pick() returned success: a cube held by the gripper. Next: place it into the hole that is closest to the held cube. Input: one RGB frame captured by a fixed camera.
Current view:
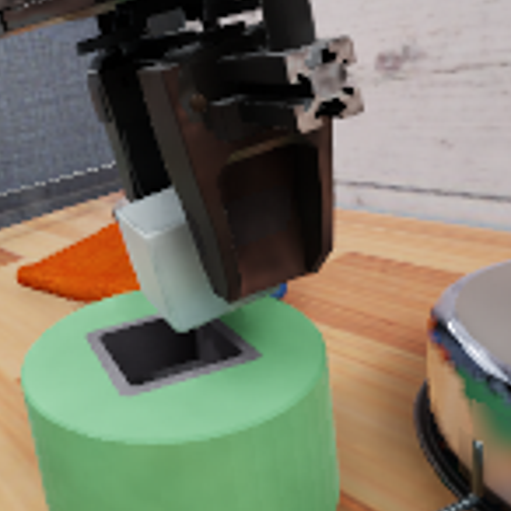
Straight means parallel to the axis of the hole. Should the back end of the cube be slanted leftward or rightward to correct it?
It should be slanted rightward.

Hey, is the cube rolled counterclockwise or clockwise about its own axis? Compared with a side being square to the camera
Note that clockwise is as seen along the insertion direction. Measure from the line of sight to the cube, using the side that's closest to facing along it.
Counterclockwise

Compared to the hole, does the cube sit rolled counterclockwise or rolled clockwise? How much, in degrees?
Clockwise, 2°

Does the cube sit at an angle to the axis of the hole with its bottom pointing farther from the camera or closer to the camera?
Farther

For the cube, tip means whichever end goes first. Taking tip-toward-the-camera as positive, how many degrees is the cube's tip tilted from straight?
-4 degrees

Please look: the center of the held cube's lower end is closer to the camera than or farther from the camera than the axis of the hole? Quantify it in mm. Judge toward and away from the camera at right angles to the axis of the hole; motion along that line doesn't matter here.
Farther, 2.1 mm

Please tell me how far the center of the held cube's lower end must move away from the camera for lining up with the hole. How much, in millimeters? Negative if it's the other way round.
-2.1
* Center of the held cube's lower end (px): (207, 293)
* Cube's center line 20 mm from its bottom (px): (182, 214)
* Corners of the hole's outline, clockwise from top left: (96, 335), (193, 309), (245, 354), (130, 388)
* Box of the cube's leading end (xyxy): [141, 255, 285, 338]
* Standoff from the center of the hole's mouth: 10.6 mm
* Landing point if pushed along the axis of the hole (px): (213, 335)
